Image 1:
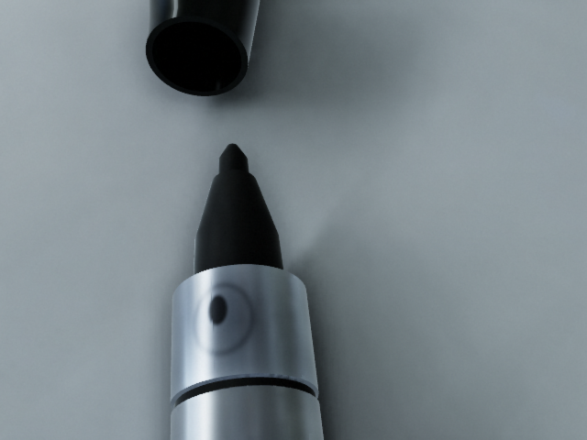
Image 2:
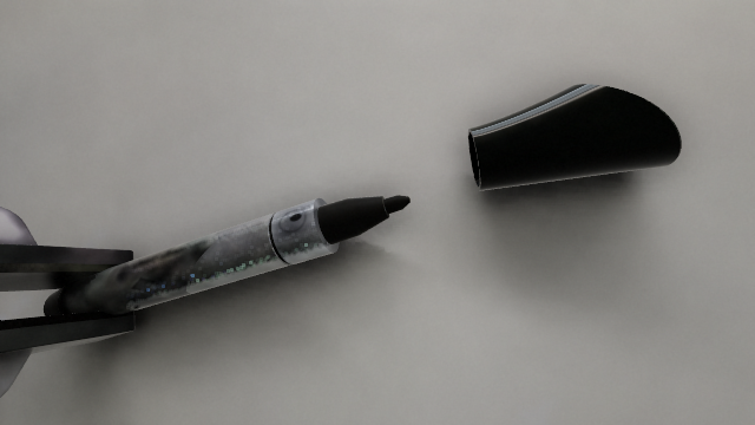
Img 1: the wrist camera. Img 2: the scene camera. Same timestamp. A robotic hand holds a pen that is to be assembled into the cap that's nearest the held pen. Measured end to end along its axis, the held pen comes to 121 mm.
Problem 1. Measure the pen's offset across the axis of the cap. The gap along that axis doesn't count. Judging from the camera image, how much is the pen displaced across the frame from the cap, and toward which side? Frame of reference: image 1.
6.8 mm toward the right
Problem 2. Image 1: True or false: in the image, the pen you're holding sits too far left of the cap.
False
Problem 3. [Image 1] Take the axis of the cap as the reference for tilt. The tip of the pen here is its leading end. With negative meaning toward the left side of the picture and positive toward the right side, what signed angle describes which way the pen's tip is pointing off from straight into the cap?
-7°
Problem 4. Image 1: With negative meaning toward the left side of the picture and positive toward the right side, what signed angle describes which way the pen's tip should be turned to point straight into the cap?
+7°
